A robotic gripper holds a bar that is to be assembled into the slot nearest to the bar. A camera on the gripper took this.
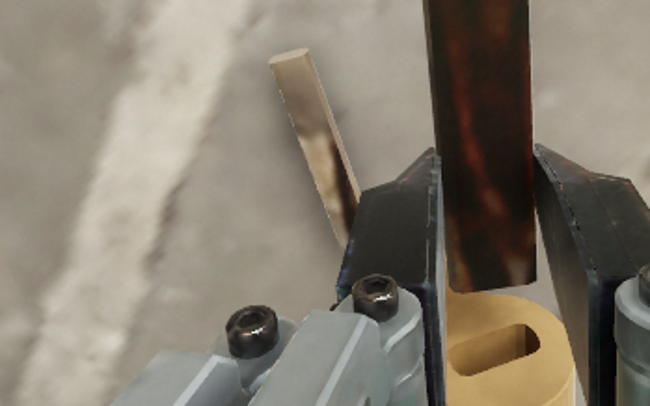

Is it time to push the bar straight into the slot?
Not yet. Twist the bar 13° anticlockwise, as seen from its rear end. Then push it straight in.
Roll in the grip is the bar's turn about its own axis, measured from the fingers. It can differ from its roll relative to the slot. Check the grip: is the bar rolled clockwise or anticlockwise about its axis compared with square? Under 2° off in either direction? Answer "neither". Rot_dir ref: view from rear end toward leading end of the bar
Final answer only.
Anticlockwise
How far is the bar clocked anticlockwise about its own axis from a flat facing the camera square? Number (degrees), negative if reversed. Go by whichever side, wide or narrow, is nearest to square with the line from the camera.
9
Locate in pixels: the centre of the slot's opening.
x=494, y=348
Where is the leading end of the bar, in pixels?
x=493, y=277
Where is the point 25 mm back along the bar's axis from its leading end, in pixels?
x=487, y=178
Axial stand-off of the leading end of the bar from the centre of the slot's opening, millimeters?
20.6 mm
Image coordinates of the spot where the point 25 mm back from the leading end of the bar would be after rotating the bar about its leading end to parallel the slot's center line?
x=487, y=178
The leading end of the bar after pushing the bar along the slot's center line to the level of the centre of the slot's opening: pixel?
x=496, y=349
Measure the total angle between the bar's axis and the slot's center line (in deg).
0
